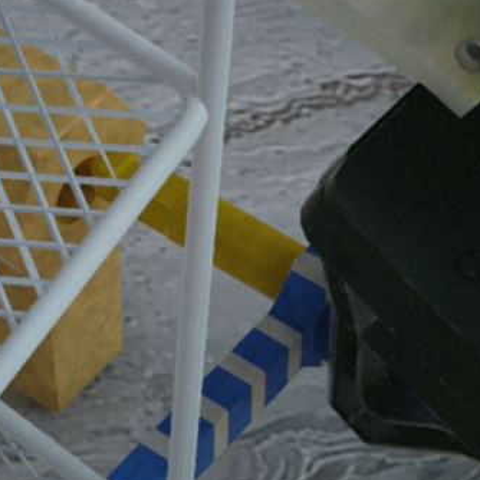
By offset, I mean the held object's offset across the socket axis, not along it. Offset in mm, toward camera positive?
-2.1 mm

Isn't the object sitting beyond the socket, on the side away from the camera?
Yes

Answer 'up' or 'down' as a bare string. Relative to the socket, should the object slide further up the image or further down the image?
down

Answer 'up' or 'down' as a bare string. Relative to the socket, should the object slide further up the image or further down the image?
down
